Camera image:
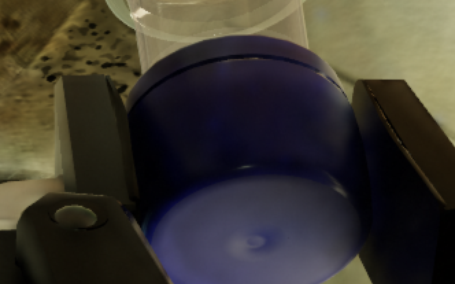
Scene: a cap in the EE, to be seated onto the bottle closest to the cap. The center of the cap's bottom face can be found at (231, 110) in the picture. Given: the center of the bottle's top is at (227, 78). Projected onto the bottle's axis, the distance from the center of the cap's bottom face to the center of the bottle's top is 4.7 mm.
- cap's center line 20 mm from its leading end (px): (253, 230)
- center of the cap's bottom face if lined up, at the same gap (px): (231, 107)
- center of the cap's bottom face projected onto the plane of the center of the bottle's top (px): (227, 81)

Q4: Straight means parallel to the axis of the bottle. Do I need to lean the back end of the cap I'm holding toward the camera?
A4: No.

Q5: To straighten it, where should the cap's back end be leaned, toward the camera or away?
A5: It should be leaned away from the camera.

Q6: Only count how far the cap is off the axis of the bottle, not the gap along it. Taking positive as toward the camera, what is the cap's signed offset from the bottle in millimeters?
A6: -1 mm

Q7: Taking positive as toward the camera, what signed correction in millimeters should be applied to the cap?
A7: +1 mm
